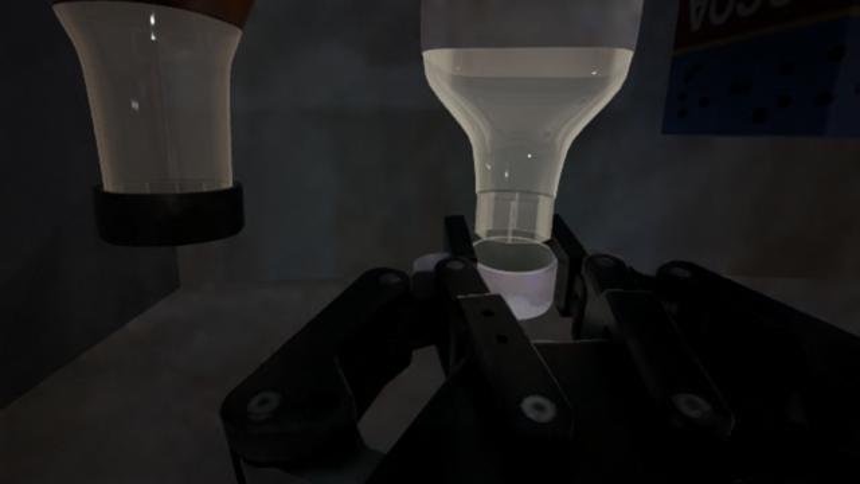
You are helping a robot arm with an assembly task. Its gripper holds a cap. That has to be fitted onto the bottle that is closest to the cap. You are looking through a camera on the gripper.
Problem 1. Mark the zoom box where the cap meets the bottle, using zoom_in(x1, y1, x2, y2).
zoom_in(430, 180, 590, 340)
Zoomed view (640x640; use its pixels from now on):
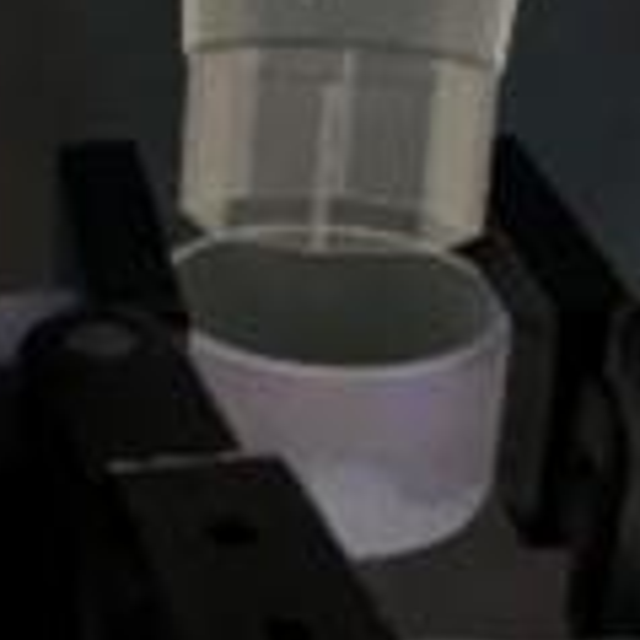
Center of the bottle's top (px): x=328, y=221
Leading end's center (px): x=325, y=293
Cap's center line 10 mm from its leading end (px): x=317, y=399
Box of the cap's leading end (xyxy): [143, 223, 513, 378]
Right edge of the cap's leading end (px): x=513, y=308
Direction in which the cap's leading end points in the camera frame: [0.00, -0.92, -0.40]
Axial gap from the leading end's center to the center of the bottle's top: 5.6 mm
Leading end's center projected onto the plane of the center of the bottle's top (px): x=331, y=228
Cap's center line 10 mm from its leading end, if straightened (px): x=316, y=408
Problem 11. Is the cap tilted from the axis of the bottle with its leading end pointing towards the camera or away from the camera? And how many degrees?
11° towards
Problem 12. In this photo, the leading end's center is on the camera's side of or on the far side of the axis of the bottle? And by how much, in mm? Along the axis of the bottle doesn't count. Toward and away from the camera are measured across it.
2.8 mm to the camera's side
